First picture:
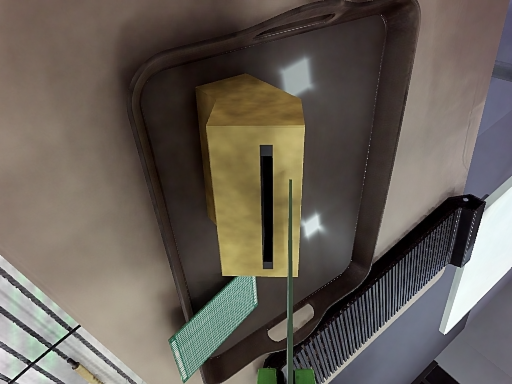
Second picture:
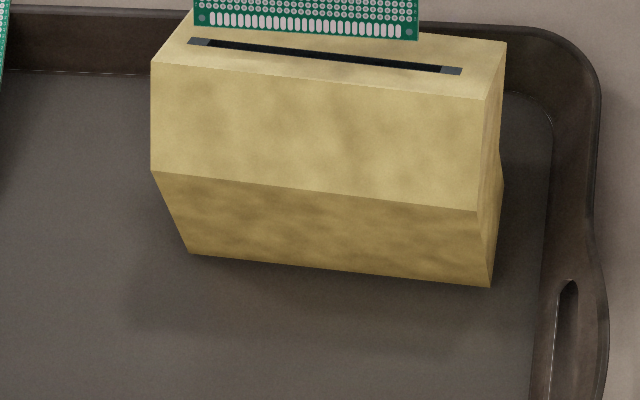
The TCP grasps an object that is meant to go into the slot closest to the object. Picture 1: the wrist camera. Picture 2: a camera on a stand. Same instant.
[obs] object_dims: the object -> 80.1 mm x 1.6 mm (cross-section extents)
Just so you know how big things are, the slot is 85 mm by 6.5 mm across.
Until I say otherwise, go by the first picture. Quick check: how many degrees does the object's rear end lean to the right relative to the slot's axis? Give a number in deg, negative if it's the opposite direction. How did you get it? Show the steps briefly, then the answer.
Leading end at [289, 232]
50 mm back along its center line: [289, 297]
If it were straight, that would be at [291, 295]
The difference has a component of 2.5 px to the left
At about 1.95 px/mm, that's 2.5 / 1.95 = 1.3 mm
Its rear end leans asin(1.3 / 50) = 1° that way, so its leading end points to the right
Answer: -1
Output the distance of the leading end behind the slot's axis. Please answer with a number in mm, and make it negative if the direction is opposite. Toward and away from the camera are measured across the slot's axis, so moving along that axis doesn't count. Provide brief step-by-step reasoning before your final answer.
The first picture: leading end at [289, 232], slot at [267, 214]
The second picture: leading end at [305, 33], slot at [323, 55]
Let g be the gap along the axis, d the offset away from the first picture's camera, and s the offset to the right in the first picture
s ≈ 14.2 mm
In the first picture it looks 10.8 mm out along the axis: 0.6 g + 0.8 d - 0.04 s = 10.8
In the second picture it looks 7.6 mm out along the axis: 0.93 g + 0.07 d - 0.37 s = 7.6
Solving: g = 13.5 mm, d = 4.1 mm
Answer: 4.1
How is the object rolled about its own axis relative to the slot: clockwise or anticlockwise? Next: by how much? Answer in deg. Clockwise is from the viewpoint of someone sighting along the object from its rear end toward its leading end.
0°
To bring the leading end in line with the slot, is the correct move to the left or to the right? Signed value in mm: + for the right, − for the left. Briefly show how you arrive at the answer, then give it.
Leading end at [289, 232], slot at [267, 214]
Gap along the axis ≈ 13.5 mm
Pushed straight in, it lands at [289, 219]
Its miss has a component of 21.8 px to the right
Scale that way ≈ 1.54 px/mm
Offset = 21.8 / 1.54 = 14.2 mm
Answer: -14.2
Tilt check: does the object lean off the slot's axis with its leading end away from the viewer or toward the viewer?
Toward
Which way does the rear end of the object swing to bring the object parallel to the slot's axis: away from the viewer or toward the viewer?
Toward
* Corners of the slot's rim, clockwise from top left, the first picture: [260, 156], [271, 156], [272, 261], [263, 261]
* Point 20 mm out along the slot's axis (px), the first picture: [266, 233]
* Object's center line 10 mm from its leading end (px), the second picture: [304, 5]
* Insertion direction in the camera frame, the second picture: [-0.04, 0.90, 0.44]
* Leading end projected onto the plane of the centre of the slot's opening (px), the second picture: [303, 69]
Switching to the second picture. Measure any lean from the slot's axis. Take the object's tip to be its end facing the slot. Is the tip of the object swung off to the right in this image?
Yes.
